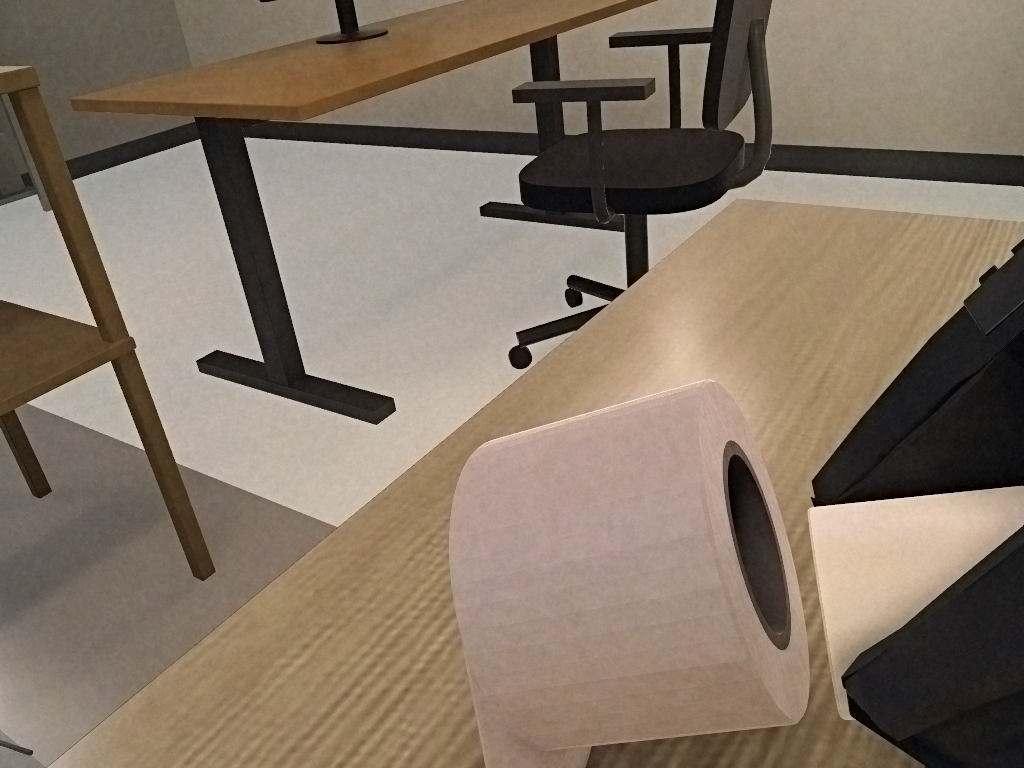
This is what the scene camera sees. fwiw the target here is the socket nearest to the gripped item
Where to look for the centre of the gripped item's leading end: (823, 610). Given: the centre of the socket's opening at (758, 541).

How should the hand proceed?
Tilt the gripped item's tail end 6° up in the image and 7° closer to the camera, pivoting on its leading end. Move the gripped item 12 mm up in the image and 17 mm farther from the camera. Then slide it straight in.
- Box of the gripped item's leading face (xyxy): [806, 507, 840, 720]
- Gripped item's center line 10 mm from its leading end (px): (899, 605)
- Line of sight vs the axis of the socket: 78°
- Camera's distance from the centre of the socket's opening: 15.1 cm
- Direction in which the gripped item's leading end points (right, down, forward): [-0.93, 0.15, 0.32]
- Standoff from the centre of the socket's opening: 10 mm
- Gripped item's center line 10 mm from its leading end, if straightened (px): (897, 598)
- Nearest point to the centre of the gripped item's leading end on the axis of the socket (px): (819, 529)
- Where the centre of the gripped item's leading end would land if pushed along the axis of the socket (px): (753, 621)
